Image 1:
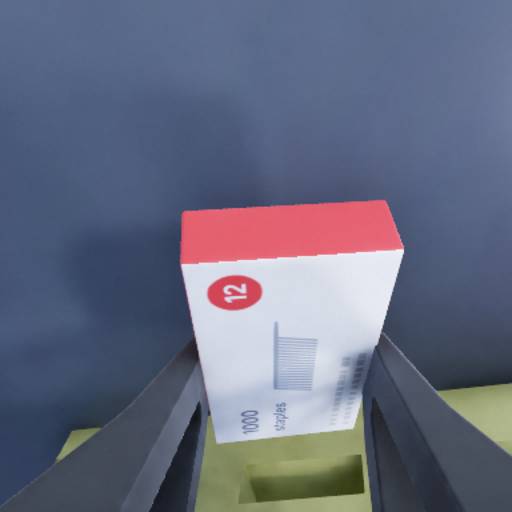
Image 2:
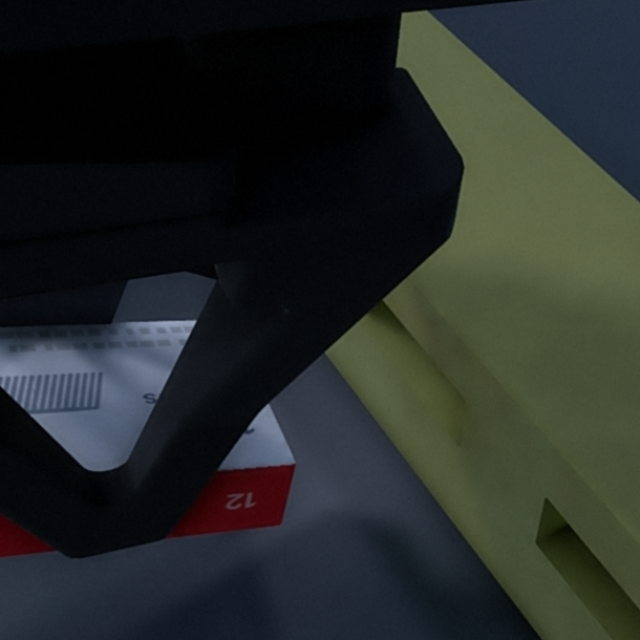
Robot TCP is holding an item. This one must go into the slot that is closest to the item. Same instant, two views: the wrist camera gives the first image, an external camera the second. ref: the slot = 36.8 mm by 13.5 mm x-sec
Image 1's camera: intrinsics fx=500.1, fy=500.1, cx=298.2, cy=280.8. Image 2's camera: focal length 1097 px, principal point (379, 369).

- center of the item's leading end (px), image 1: (283, 413)
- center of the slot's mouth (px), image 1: (301, 478)
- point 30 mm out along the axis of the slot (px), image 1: (281, 405)
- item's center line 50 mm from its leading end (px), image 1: (288, 295)
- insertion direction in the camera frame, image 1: [0.18, 0.85, 0.50]
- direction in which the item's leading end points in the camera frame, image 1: [-0.04, 0.66, 0.75]
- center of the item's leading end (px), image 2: (255, 417)
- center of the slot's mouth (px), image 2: (400, 348)
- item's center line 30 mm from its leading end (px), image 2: (60, 430)
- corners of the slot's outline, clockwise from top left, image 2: (343, 252), (465, 399), (460, 449), (345, 305)
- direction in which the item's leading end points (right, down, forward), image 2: [0.91, -0.05, 0.42]
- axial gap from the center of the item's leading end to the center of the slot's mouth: 27 mm
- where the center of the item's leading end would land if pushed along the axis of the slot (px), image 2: (400, 347)
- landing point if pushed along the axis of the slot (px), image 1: (301, 479)
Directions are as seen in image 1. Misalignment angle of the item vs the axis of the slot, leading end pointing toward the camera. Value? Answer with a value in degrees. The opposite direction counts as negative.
-20
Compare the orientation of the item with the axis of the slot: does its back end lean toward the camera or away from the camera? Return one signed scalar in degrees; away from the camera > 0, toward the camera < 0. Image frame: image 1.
-20
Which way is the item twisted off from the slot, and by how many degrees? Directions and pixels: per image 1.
Counterclockwise, 8°
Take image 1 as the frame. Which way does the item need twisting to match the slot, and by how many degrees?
Clockwise, 8°
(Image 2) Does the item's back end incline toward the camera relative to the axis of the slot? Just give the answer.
yes
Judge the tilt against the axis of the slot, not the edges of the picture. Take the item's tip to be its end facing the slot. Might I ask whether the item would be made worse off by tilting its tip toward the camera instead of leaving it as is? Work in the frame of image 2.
No
